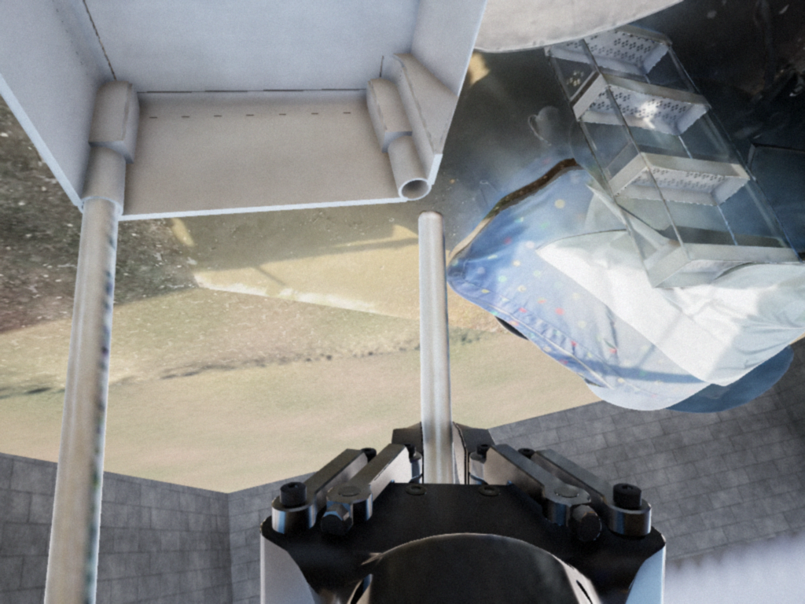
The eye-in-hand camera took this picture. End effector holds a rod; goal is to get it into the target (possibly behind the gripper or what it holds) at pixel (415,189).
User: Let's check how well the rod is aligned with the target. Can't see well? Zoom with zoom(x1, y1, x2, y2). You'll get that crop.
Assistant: zoom(340, 160, 480, 300)
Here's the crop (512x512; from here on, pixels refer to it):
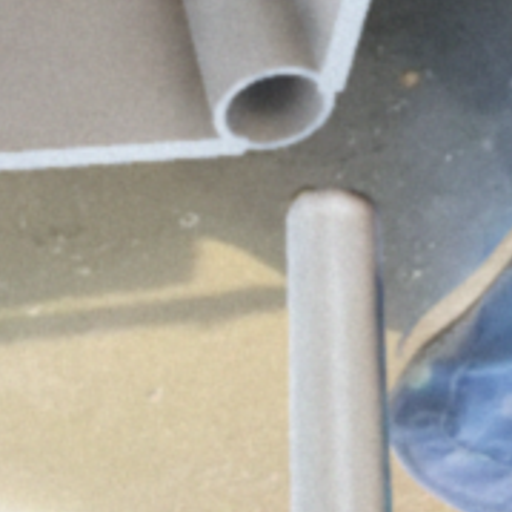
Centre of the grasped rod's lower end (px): (333, 214)
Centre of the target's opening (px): (274, 109)
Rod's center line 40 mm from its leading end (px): (340, 447)
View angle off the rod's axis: 55 degrees
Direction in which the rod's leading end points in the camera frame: [0.00, -0.90, 0.43]
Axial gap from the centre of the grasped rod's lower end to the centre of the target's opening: 9 mm
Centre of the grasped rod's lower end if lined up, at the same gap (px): (288, 160)
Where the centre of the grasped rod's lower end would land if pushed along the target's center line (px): (320, 166)
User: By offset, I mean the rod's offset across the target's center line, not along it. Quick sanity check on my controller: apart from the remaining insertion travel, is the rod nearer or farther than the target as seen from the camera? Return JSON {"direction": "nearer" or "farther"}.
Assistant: {"direction": "farther"}
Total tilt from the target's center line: 12 degrees
